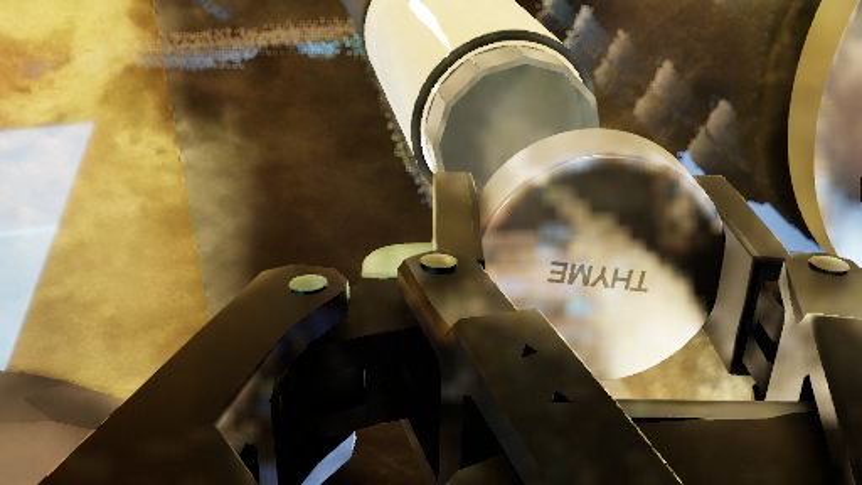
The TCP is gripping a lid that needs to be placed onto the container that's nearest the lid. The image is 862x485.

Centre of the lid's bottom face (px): (584, 243)
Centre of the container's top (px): (518, 142)
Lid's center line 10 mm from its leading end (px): (596, 268)
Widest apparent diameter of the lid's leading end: 244 px
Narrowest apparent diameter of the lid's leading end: 213 px
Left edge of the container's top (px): (432, 149)
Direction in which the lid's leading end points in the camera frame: [-0.03, -0.43, 0.90]
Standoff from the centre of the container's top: 38.4 mm
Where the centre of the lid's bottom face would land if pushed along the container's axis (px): (523, 158)
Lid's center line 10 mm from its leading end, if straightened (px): (605, 271)

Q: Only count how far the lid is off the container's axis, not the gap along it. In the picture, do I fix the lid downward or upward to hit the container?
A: Fix it upward in the picture.

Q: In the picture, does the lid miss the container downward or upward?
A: It misses downward in the picture.

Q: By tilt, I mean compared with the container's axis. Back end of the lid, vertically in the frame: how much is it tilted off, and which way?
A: 4°, up

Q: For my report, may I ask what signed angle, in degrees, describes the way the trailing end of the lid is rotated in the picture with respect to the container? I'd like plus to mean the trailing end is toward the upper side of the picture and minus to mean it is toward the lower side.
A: +4°

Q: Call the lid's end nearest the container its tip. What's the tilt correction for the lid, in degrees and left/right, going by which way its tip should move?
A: 10° left
